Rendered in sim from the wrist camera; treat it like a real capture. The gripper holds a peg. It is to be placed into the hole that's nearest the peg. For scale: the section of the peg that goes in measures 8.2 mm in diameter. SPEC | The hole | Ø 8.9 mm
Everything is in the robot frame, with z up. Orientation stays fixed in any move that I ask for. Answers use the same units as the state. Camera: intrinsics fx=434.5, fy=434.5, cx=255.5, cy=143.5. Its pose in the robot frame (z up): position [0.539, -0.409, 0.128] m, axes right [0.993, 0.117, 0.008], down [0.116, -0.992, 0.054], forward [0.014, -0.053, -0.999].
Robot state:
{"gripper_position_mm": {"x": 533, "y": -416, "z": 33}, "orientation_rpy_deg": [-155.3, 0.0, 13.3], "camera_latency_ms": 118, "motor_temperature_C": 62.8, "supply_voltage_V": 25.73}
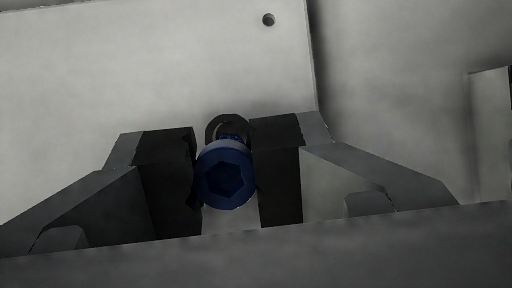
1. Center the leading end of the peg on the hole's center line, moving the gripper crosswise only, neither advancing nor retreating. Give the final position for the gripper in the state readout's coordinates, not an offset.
{"x": 533, "y": -414, "z": 33}
